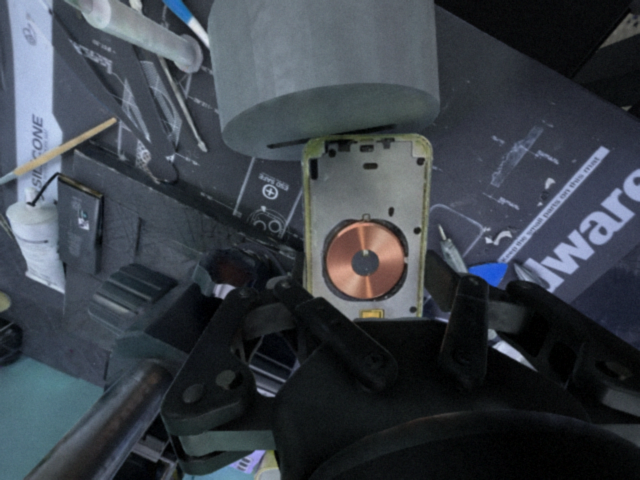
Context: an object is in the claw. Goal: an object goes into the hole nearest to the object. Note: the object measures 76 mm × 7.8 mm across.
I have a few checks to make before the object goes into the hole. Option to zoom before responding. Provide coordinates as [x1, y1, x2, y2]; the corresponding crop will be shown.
[190, 10, 570, 390]
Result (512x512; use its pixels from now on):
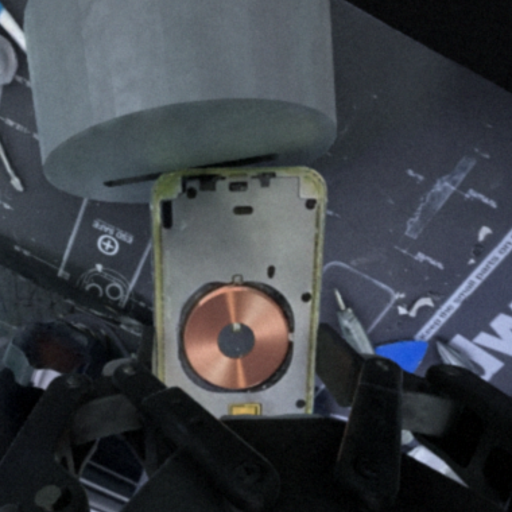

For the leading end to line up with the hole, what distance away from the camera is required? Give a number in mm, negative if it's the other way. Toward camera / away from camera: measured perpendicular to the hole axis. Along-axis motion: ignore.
2.8

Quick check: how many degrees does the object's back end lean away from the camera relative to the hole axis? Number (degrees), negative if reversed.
5

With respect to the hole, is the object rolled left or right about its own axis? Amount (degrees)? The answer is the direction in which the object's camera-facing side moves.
9° right

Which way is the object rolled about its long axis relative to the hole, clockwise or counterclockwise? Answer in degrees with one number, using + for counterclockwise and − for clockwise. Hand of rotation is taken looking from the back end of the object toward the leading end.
-9
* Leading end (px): (238, 168)
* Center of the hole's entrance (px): (187, 171)
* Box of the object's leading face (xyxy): [166, 165, 312, 170]
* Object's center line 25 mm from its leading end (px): (237, 228)
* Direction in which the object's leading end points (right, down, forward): [-0.02, -0.98, -0.20]
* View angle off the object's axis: 79°
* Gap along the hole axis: 2.7 mm
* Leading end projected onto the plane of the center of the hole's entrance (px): (238, 161)
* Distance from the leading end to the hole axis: 22.2 mm
